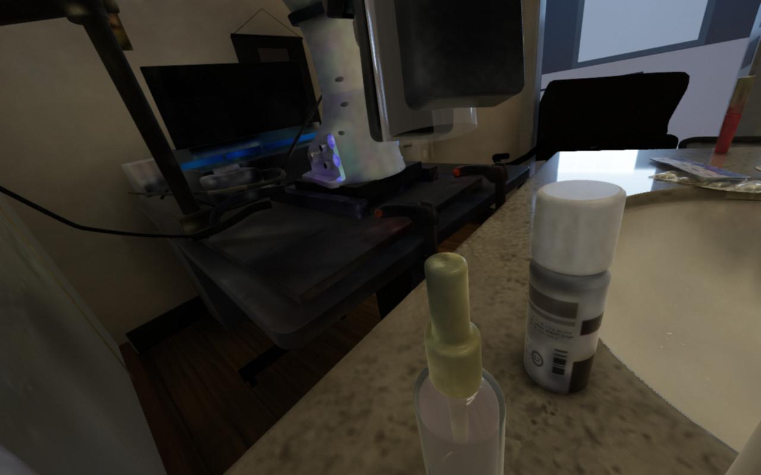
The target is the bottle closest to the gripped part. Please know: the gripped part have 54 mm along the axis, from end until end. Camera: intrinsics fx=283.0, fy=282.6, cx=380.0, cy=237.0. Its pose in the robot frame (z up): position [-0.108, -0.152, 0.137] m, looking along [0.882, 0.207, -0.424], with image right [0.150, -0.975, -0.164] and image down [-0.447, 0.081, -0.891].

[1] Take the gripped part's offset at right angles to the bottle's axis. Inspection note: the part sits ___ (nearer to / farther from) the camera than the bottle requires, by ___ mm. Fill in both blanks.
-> Nearer to, 0.9 mm
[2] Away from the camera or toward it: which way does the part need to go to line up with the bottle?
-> away
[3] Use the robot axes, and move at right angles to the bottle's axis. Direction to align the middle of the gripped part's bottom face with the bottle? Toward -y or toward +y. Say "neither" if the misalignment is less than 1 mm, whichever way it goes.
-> -y
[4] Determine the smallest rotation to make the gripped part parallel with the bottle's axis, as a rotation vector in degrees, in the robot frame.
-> [1, -16, 0]
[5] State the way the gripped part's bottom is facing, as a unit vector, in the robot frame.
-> [-0.28, -0.02, -0.96]
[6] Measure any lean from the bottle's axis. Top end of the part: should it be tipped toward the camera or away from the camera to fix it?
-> toward
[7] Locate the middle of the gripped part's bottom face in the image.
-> (428, 136)
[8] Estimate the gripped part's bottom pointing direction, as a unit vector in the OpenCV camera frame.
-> [0.13, 0.98, 0.16]
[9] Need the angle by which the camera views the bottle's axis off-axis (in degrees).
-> 59
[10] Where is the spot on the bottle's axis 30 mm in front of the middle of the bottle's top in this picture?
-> (436, 153)
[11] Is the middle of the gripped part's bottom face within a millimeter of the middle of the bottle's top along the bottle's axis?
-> No
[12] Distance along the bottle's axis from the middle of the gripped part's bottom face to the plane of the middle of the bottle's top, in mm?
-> 34.4 mm
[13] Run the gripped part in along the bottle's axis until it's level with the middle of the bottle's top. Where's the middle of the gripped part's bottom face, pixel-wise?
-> (439, 263)
